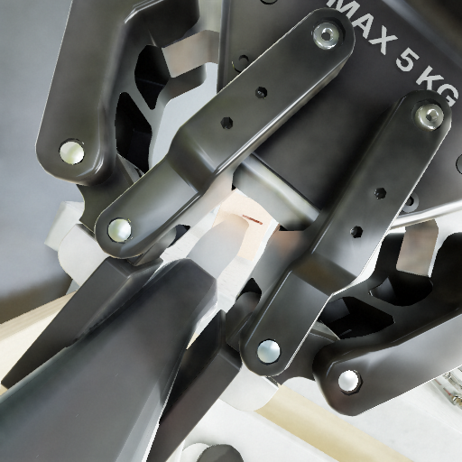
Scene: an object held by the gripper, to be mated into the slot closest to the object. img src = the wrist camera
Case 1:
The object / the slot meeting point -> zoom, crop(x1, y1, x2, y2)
crop(200, 160, 300, 260)
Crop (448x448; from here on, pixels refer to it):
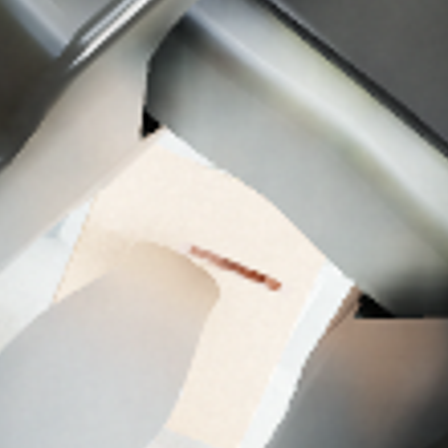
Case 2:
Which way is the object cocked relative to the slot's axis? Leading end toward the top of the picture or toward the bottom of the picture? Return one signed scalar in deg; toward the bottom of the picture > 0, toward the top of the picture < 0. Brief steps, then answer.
Leading end at [186, 258]
50 mm back along its center line: [159, 297]
If it were straight, that would be at [209, 276]
The difference has a component of 21.5 px toward the bottom of the picture
At about 4.11 px/mm, that's 21.5 / 4.11 = 5.2 mm
Its back end leans asin(5.2 / 50) = 6° that way, so its leading end points toward the top of the picture
Answer: -6
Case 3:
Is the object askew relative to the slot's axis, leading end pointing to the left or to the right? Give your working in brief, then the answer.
Leading end at [186, 258]
50 mm back along its center line: [159, 297]
If it were straight, that would be at [209, 276]
The difference has a component of 48.9 px to the left
At about 4.16 px/mm, that's 48.9 / 4.16 = 11.8 mm
Its back end leans asin(11.8 / 50) = 14° that way, so its leading end points to the right
Answer: right
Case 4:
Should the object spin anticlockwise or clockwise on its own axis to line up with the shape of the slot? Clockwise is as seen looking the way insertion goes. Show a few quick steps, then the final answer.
Across its leading end, its midline runs from [170, 249] to [201, 268]
Matched to the slot, that would run from [169, 251] to [202, 265]
So it's rolled about 8° clockwise
Answer: anticlockwise
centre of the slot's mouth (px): [235, 268]
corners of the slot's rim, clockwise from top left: [192, 244], [283, 282], [278, 292], [187, 254]
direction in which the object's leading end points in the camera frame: [0.19, -0.26, 0.95]
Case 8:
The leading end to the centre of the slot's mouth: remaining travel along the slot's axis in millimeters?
Can't tell exactly from nearly end-on: about 0 to 19 mm. A side view would settle it.
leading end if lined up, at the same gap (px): [236, 268]
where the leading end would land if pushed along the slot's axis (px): [185, 258]
